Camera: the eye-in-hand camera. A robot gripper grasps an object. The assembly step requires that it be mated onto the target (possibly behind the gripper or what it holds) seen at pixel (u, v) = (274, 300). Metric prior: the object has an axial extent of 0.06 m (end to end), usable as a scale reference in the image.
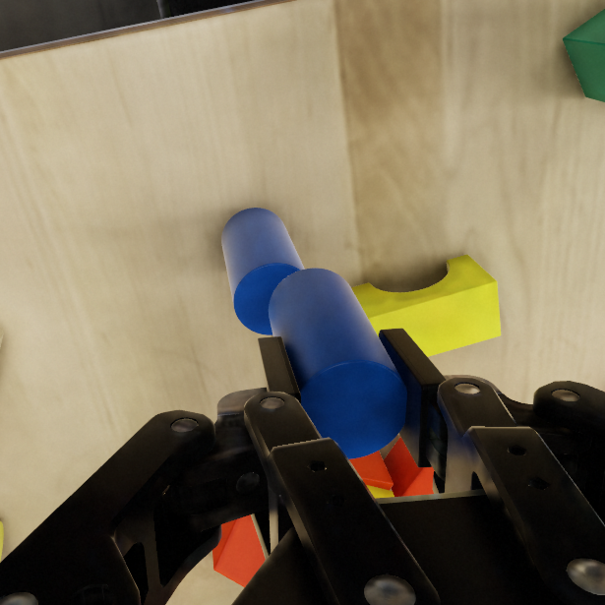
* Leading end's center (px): x=311, y=307
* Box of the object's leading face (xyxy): [268, 267, 354, 345]
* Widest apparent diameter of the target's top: 82 px
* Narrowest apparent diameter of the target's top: 71 px
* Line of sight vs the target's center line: 29°
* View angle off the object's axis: 28°
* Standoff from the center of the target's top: 14.7 mm
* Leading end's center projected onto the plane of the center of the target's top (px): x=303, y=288

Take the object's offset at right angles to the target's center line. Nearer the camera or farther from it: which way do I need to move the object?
Farther from it.

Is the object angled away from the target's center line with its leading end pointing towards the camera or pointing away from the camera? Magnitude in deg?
Away, 4°

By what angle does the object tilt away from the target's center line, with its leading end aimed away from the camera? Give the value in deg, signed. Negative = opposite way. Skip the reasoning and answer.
4

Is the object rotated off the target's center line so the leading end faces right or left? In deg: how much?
Right, 1°
